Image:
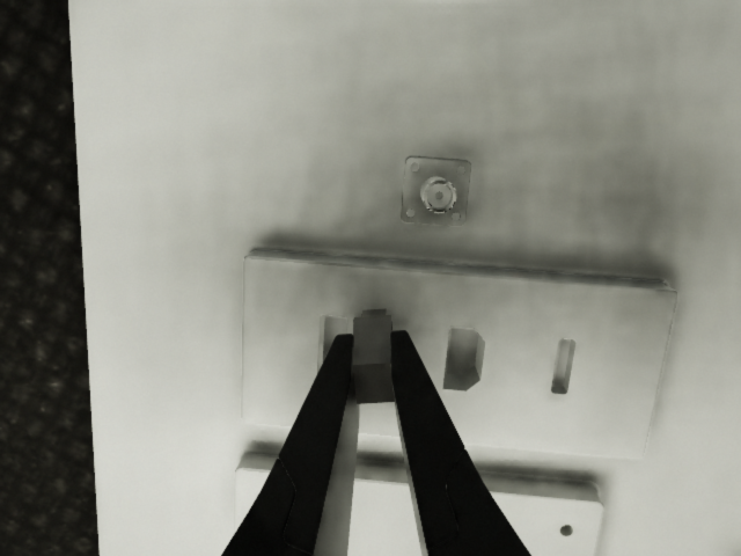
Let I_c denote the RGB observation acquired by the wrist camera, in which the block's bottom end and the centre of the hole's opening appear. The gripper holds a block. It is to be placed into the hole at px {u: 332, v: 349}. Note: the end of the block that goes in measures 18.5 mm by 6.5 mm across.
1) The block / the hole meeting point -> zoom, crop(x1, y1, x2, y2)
crop(250, 260, 450, 460)
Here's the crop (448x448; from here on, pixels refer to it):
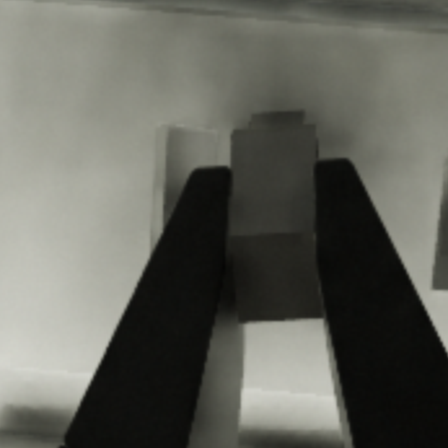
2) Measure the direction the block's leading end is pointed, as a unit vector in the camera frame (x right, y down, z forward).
[0.04, -0.26, 0.97]
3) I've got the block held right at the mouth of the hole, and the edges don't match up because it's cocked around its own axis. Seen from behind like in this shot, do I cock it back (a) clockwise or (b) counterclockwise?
a
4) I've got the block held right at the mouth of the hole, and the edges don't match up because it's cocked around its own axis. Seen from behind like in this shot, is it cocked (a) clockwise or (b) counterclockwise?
b
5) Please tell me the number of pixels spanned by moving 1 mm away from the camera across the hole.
7.5
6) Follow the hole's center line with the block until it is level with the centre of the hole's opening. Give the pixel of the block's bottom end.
(284, 177)
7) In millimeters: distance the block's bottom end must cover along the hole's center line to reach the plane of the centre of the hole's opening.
2.0 mm
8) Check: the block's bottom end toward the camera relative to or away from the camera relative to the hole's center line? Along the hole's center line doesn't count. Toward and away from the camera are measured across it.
Toward
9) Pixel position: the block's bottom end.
(284, 183)
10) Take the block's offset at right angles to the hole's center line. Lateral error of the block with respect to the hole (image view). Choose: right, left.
Right
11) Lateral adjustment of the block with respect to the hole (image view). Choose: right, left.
Left
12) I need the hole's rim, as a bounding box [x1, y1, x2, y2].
[149, 124, 218, 275]
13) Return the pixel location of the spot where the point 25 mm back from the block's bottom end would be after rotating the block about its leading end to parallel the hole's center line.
(273, 267)
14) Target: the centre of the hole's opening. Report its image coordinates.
(183, 200)
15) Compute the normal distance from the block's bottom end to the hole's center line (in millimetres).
13.2 mm
